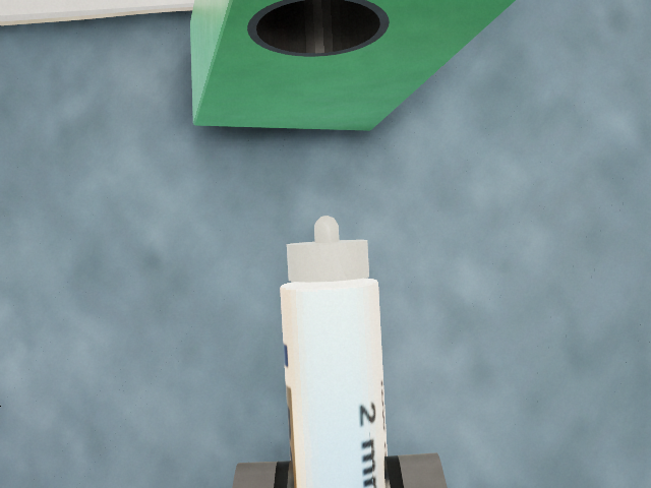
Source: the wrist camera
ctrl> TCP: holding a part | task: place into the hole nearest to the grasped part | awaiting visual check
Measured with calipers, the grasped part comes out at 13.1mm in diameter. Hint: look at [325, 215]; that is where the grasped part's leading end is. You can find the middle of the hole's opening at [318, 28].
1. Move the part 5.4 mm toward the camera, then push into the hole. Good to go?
No. That move goes the wrong way. Tilt the part's tail end 10° toward the camera, pivoting on its leading end. Move the part 5.4 mm away from the camera. Then push it straight in.
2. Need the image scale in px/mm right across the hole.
6.8
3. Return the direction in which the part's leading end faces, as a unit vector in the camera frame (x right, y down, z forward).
[-0.05, -1.00, -0.04]
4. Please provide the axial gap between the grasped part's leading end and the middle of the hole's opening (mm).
28.8 mm
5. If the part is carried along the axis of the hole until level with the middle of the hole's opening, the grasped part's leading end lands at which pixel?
[314, 11]
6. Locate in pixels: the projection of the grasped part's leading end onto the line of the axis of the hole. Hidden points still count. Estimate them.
[328, 222]
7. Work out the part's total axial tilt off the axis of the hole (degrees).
10°
